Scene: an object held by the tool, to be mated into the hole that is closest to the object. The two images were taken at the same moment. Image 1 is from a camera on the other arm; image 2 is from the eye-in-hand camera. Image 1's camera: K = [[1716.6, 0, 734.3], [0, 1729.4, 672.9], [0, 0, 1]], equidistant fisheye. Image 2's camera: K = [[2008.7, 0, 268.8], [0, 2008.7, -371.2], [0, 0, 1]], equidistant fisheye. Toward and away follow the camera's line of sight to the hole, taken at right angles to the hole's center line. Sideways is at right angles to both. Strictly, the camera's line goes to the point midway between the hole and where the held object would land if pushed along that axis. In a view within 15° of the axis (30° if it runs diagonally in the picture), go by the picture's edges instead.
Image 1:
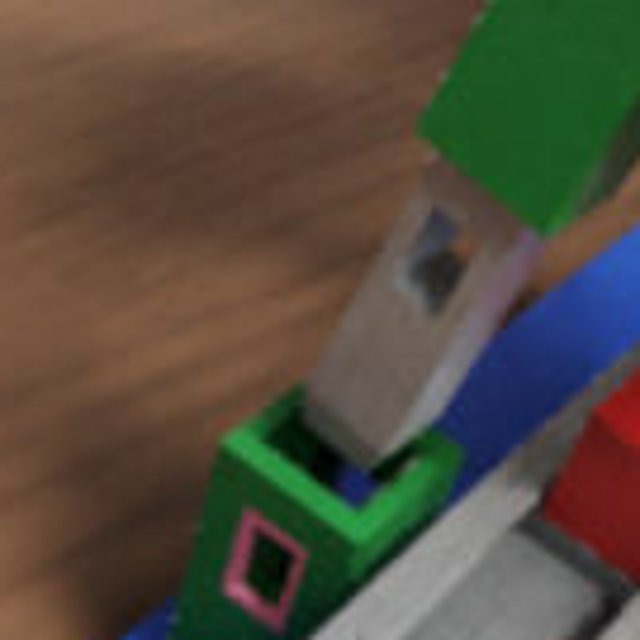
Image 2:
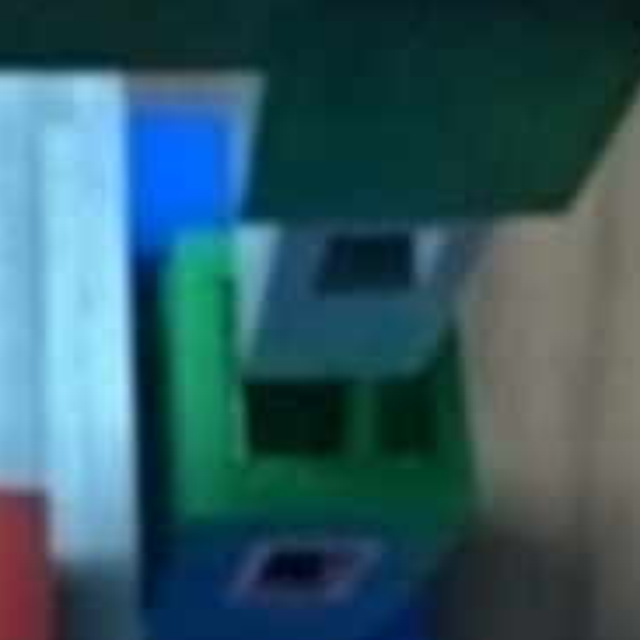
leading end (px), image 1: [354, 432]
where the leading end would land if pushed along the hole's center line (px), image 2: [305, 342]
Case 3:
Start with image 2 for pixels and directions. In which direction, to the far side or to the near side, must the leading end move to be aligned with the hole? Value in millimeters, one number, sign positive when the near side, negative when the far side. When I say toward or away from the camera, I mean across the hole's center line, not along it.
1.5
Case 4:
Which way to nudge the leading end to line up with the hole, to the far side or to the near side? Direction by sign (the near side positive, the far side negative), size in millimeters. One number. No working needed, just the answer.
1.5
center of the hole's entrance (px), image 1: [346, 445]
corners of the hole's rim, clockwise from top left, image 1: [263, 439], [335, 384], [427, 451], [358, 510]
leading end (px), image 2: [319, 315]
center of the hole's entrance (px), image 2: [327, 371]
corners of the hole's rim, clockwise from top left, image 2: [224, 281], [413, 283], [432, 460], [235, 462]
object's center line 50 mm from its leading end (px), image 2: [403, 58]
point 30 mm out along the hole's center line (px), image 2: [413, 210]
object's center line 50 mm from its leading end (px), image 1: [532, 139]
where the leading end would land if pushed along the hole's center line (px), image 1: [344, 461]
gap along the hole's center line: 5.6 mm
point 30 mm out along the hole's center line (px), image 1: [407, 277]
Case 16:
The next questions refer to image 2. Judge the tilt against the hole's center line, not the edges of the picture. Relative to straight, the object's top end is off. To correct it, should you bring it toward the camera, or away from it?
away
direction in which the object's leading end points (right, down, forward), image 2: [-0.08, 0.60, 0.79]
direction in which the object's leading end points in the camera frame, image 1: [-0.53, 0.58, 0.61]
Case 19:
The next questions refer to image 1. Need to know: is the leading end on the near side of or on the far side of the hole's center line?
near side
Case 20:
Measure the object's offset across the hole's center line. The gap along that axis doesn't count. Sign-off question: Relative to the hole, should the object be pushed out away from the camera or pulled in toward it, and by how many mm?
Out away from the camera, 3.1 mm
